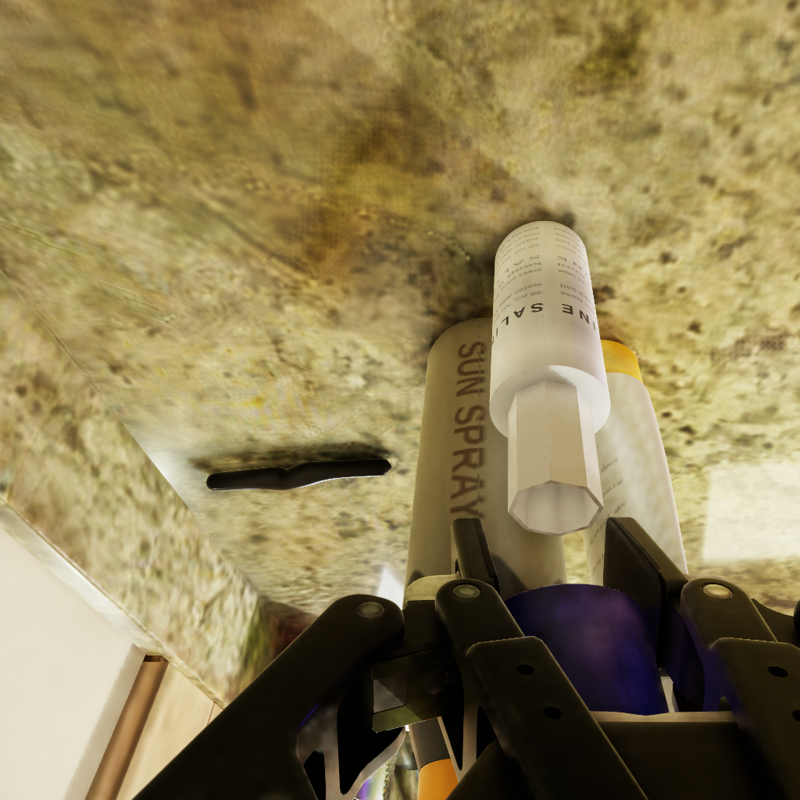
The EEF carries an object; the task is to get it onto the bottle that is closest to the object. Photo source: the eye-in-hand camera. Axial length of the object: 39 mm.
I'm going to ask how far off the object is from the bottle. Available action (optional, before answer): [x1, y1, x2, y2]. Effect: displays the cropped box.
[470, 450, 750, 730]
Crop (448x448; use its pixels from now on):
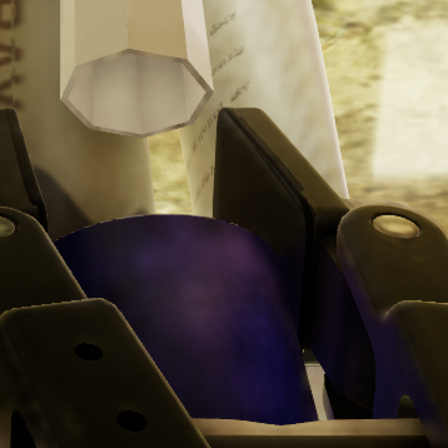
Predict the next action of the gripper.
Tilt the object's tail end 6 degrees left, pivoting on its leading end. Move the object 3.8 mm to the near side. Then slide it straight on.
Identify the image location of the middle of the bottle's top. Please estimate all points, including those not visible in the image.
(135, 95)
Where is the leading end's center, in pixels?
(147, 276)
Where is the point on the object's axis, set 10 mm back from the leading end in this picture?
(160, 347)
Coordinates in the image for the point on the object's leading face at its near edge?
(143, 212)
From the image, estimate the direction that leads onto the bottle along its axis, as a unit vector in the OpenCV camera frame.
[0.12, -0.69, 0.71]
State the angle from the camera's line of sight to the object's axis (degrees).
64
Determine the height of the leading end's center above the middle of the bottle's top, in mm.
28.6
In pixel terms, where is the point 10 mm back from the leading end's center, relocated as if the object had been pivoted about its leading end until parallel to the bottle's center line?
(152, 347)
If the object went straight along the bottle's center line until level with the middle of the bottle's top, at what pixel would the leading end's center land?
(137, 109)
